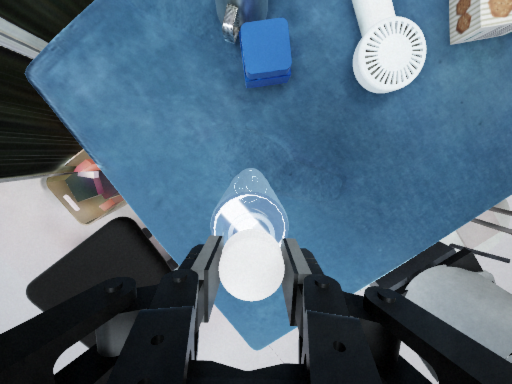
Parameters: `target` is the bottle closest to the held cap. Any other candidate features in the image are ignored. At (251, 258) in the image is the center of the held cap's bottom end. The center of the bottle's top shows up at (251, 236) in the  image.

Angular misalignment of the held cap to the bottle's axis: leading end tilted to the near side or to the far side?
far side

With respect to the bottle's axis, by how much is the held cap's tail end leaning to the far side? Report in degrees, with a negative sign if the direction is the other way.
-5

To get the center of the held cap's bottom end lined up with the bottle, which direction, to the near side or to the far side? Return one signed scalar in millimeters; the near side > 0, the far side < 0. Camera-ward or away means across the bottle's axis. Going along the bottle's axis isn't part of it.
0.0

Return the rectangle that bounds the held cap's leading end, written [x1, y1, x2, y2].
[221, 228, 281, 287]

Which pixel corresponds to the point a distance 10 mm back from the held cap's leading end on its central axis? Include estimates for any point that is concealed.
(251, 266)

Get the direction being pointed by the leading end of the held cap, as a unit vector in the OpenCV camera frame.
[-0.02, -0.10, 1.00]

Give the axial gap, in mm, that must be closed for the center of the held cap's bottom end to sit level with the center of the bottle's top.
30.6 mm

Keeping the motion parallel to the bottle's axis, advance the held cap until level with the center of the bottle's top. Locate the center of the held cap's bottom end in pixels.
(251, 236)

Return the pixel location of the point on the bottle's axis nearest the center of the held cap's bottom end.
(251, 258)
